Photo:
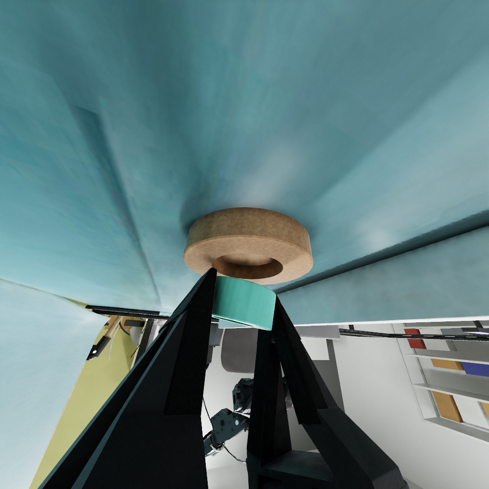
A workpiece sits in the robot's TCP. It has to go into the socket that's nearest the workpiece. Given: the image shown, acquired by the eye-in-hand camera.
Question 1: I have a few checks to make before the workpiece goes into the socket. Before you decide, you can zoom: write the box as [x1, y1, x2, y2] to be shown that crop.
[170, 210, 300, 340]
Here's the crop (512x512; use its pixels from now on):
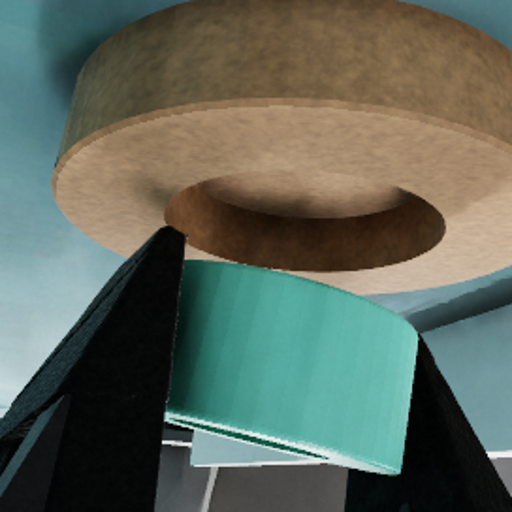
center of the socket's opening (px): (303, 230)
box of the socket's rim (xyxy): [164, 170, 446, 272]
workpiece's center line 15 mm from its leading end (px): (256, 409)
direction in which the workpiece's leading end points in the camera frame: [0.22, -0.86, 0.45]
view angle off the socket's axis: 70°
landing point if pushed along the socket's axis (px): (285, 227)

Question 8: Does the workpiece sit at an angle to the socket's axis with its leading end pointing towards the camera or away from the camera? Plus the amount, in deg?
towards, 1°

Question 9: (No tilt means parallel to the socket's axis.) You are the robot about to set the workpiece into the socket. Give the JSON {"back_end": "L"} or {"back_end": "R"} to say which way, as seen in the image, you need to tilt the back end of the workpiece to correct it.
{"back_end": "R"}
